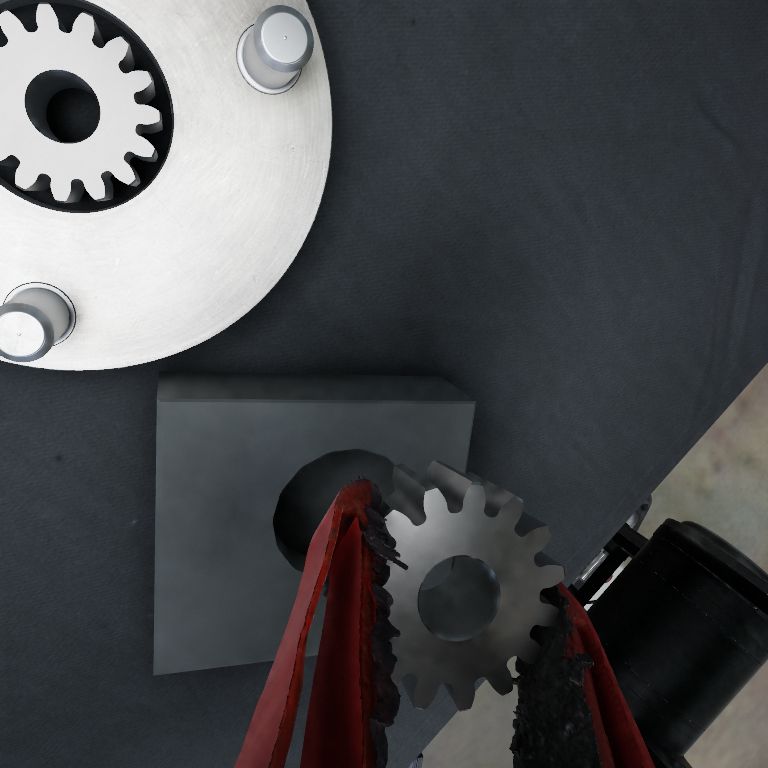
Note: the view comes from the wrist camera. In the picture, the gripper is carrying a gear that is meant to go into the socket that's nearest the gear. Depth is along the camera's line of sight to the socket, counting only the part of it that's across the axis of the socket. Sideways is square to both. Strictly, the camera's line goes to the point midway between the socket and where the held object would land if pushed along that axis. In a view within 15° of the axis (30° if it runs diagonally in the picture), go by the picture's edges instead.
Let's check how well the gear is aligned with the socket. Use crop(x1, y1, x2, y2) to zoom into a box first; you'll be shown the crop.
crop(120, 260, 570, 710)
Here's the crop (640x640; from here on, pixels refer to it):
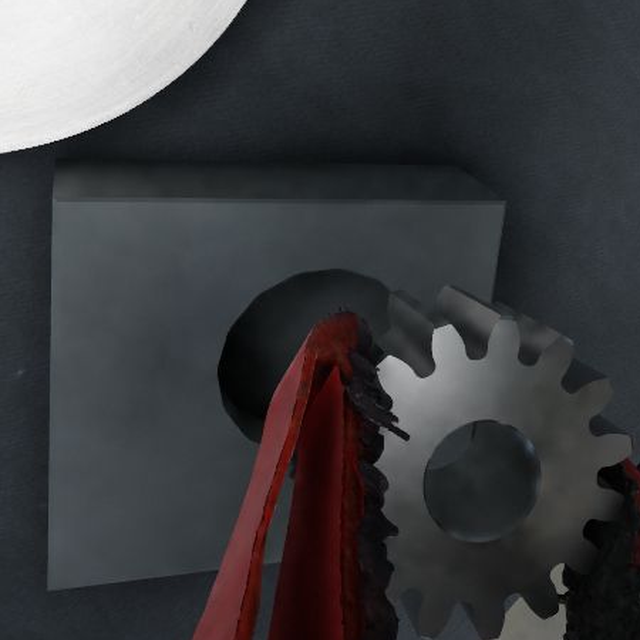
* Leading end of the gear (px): [430, 420]
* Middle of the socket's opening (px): [320, 364]
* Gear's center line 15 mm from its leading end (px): [458, 453]
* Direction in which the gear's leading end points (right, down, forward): [-0.21, -0.04, 0.98]
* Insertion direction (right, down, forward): [-0.31, -0.28, 0.91]
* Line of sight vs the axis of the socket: 32°
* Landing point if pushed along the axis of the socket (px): [337, 286]
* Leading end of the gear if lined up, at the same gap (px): [405, 521]
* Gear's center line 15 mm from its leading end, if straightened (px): [468, 476]
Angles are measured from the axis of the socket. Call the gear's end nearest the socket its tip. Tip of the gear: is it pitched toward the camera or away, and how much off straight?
Away, 15°
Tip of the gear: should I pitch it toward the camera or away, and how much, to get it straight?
Toward, 15°
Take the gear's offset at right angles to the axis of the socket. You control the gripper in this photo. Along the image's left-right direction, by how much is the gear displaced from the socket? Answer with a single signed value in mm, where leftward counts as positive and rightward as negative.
-11.5 mm
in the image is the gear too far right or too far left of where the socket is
too far right
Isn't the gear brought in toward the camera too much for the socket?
Yes
